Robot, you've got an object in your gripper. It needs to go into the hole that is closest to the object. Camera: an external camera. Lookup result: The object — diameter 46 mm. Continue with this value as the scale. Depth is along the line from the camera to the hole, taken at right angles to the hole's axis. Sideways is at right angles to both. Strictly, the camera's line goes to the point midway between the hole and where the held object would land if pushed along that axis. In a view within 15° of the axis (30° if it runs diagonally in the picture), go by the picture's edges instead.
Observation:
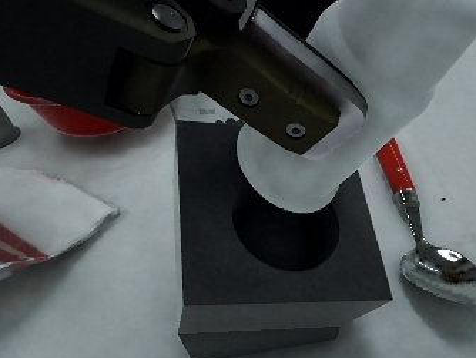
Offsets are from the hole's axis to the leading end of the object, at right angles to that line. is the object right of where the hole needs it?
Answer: no
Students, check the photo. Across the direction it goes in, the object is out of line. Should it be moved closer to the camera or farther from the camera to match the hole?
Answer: Closer
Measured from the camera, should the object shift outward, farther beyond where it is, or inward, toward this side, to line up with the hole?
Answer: Inward
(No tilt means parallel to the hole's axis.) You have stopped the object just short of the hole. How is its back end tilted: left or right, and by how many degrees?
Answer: Right, 11°
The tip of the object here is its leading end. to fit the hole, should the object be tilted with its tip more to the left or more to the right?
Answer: right
